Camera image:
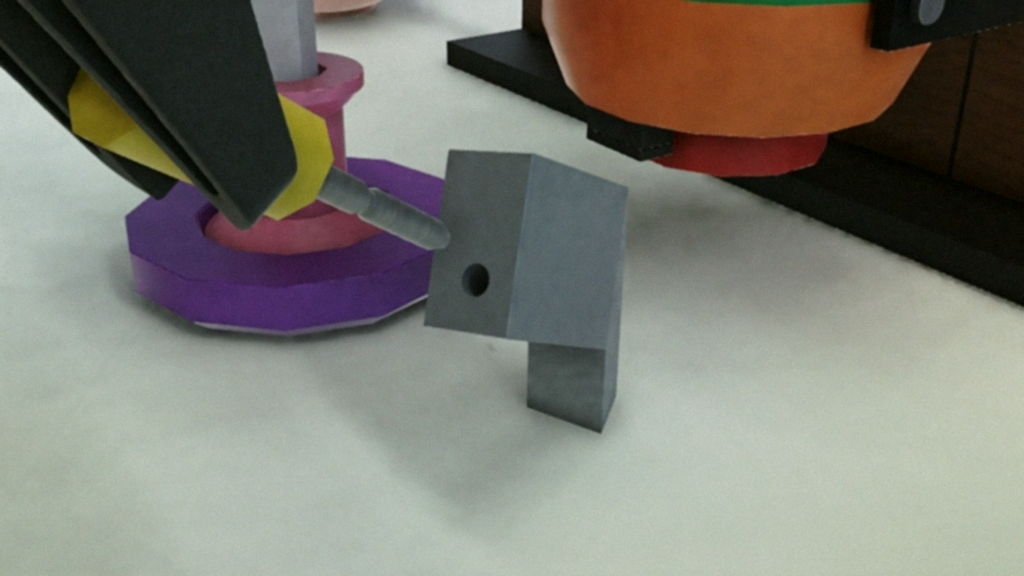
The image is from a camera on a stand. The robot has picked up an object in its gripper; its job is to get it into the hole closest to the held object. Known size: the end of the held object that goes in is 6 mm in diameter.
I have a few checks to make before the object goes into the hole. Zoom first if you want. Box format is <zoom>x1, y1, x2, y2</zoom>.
<zoom>240, 100, 550, 410</zoom>
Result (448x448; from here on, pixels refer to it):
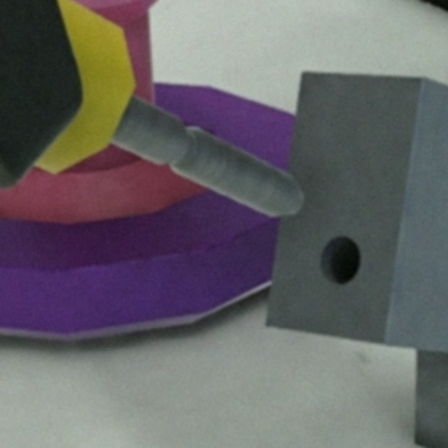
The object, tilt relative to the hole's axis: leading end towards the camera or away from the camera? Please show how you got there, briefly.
If it were straight, the object would be seen about 38° from end-on
It's seen about 35° from end-on
Its tail end leans 38 - 35 = 3° towards the camera, so its leading end points away from the camera
Answer: Away
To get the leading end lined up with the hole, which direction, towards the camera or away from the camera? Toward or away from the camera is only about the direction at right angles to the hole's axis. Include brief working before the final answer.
Leading end at x=293, y=201, hole at x=340, y=260
Gap along the axis ≈ 17.9 mm
Pushed straight in, it lands at x=369, y=218
Its miss has a component of 20.6 px towards the camera
Scale that way ≈ 5.75 px/mm
Offset = 20.6 / 5.75 = 3.6 mm
Answer: Away
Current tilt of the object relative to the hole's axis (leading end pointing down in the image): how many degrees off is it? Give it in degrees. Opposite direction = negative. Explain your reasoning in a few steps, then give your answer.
Leading end at x=293, y=201
30 mm back along its center line: x=162, y=138
If it were straight, that would be at x=140, y=168
The difference has a component of 34.2 px up in the image
At about 8.55 px/mm, that's 34.2 / 8.55 = 4.0 mm
Its tail end leans asin(4.0 / 30) = 8° that way, so its leading end points down in the image
Answer: 8
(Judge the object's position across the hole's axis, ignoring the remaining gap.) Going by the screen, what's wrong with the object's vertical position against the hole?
It's high
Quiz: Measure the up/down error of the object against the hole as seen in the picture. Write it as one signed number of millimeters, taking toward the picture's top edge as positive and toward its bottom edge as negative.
+6.6 mm
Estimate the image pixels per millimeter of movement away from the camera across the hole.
5.7
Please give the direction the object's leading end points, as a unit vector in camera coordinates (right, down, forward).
[0.46, 0.21, 0.86]
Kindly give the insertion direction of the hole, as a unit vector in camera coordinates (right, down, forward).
[0.55, 0.09, 0.83]
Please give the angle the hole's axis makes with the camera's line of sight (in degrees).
36
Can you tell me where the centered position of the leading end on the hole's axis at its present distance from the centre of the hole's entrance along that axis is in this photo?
x=263, y=246
